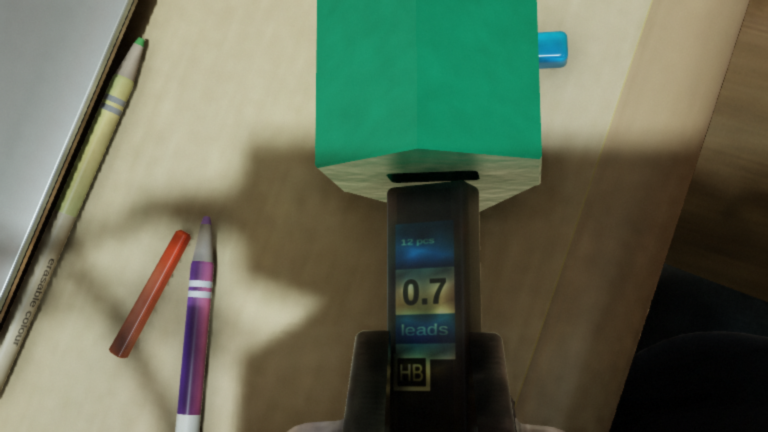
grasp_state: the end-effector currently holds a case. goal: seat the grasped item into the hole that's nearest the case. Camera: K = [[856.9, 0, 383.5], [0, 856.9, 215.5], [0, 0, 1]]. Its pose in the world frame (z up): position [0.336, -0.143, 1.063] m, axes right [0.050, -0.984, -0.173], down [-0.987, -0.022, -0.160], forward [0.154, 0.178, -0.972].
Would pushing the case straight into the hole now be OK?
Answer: No. Roll the case 17 deg clockwise, as seen from its back end. Then slide it straight in.
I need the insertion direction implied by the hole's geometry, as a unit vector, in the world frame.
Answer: [1.00, 0.05, 0.00]
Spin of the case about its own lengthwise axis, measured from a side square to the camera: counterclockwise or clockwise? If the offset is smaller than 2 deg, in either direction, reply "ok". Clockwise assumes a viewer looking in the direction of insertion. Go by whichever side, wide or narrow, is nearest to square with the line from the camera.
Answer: counterclockwise
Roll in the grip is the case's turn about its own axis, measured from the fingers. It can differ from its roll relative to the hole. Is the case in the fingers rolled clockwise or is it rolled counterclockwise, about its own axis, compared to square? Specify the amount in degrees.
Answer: counterclockwise, 24 deg
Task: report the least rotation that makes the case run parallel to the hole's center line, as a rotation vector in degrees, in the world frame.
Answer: [0, -1, 0]
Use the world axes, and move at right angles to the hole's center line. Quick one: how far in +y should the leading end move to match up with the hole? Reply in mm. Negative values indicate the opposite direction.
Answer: 0
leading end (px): (432, 186)
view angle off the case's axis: 78 deg
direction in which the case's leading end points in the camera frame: [0.00, -0.98, 0.18]
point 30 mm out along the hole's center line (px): (435, 314)
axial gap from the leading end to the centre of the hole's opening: 2 mm
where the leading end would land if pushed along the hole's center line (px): (432, 176)
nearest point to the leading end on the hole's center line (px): (433, 186)
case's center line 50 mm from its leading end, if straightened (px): (435, 421)
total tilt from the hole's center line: 1 deg
